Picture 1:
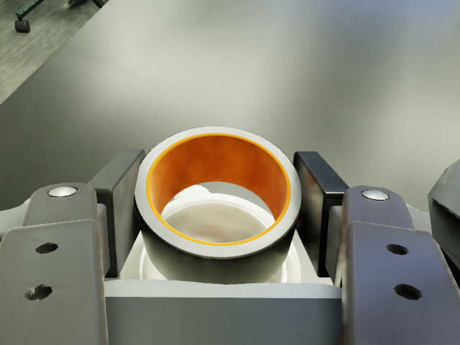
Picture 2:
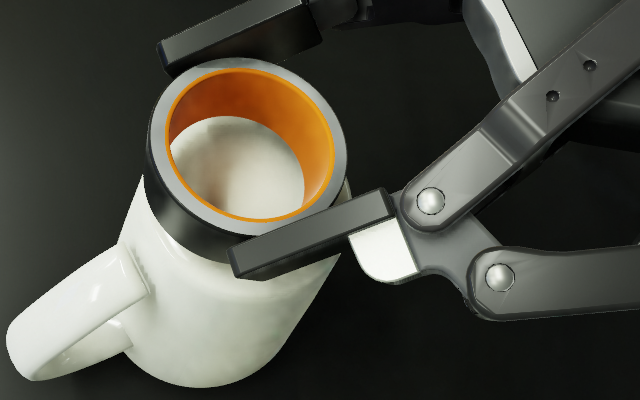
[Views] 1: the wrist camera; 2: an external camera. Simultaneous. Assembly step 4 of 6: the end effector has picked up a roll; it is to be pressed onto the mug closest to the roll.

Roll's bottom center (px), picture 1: x=217, y=227
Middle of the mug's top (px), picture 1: x=212, y=261
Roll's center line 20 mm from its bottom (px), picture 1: x=221, y=189
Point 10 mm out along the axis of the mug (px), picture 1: x=213, y=245
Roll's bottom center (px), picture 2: x=235, y=179
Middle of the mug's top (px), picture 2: x=254, y=191
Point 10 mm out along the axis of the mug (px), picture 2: x=262, y=176
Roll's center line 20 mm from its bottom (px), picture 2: x=250, y=143
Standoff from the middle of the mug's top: 9 mm
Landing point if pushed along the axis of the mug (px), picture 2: x=229, y=193
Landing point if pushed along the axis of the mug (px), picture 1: x=216, y=242
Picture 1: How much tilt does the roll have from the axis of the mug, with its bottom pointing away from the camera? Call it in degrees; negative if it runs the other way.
0
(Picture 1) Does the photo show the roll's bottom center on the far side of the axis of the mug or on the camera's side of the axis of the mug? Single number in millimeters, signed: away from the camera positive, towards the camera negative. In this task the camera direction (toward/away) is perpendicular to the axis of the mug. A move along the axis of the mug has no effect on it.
7
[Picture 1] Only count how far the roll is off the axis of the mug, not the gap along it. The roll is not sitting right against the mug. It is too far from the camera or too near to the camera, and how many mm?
Too far from the camera, by 7 mm.
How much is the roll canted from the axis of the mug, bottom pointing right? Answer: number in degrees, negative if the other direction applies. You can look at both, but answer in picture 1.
0
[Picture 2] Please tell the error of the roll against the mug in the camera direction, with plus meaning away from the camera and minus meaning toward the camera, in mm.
-4 mm
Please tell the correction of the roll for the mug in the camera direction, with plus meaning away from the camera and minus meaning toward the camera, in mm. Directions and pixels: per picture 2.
+4 mm
